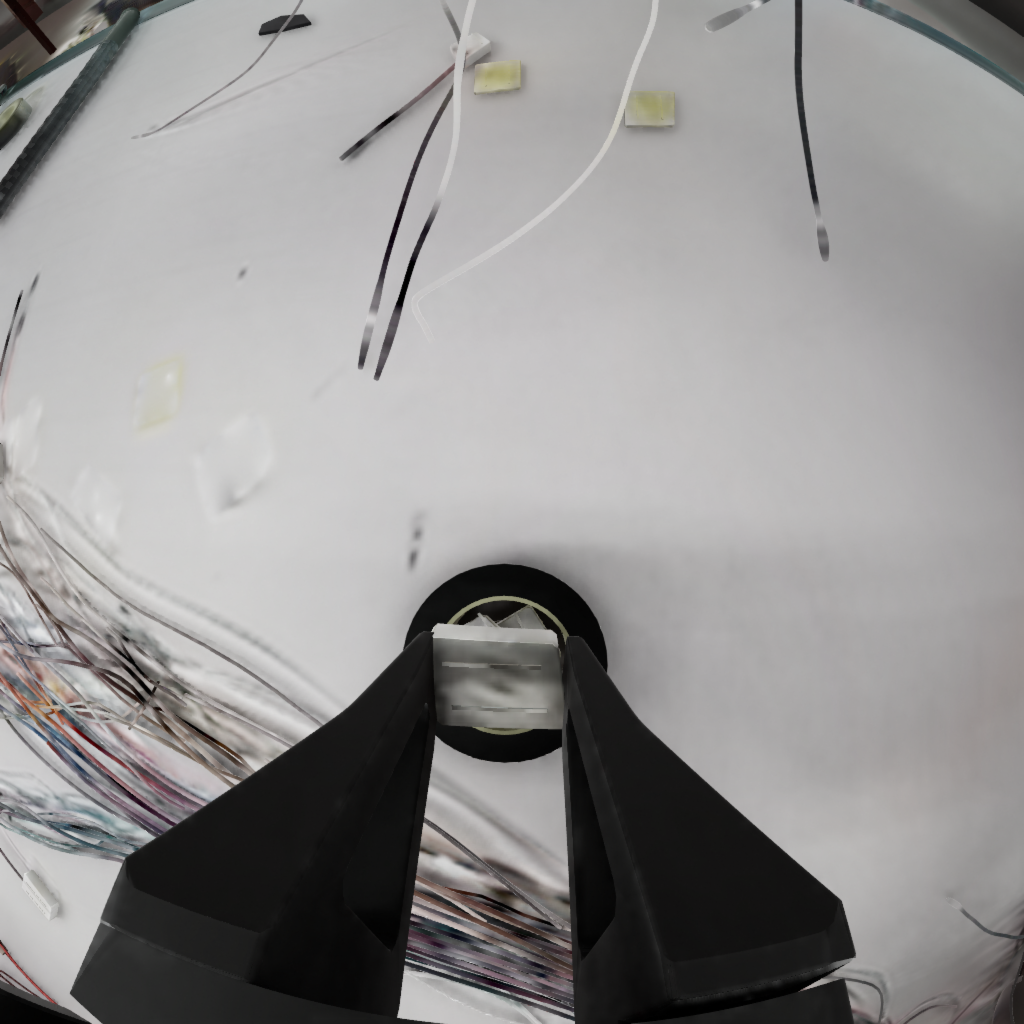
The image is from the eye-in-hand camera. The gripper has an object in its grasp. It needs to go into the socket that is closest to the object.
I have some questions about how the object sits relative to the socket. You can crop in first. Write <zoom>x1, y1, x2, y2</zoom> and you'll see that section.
<zoom>380, 510, 680, 810</zoom>
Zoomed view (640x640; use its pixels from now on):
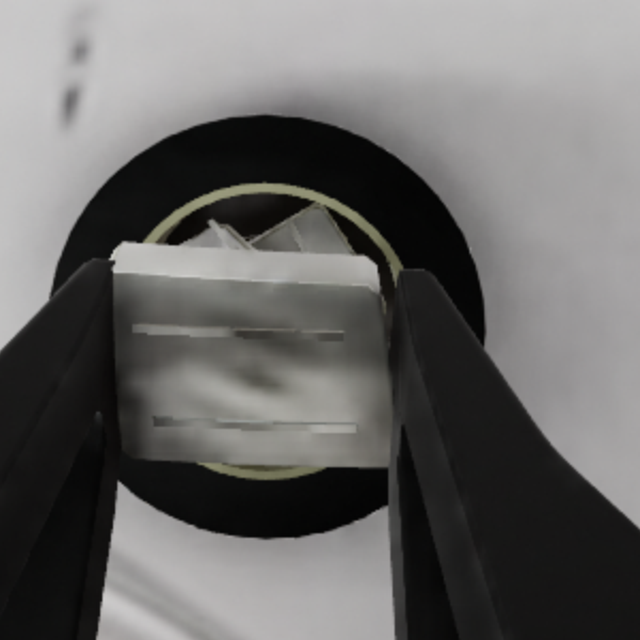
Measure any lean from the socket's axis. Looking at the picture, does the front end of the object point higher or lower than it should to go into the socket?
higher
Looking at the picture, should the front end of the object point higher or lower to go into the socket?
lower
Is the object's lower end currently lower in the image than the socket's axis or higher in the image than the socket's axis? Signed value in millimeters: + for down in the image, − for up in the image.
-5.2
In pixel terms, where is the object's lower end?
(258, 338)
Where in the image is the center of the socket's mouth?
(265, 335)
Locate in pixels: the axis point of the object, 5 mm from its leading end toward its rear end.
(256, 360)
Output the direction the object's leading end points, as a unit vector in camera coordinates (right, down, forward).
[0.03, -0.14, 0.99]
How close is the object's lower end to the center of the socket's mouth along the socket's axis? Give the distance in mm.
Hard to tell when looking along the axis: about 23 to 38 mm. A look from the side would help.
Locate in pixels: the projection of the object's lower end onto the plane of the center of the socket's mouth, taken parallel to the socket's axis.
(269, 295)
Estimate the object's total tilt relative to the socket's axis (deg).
14
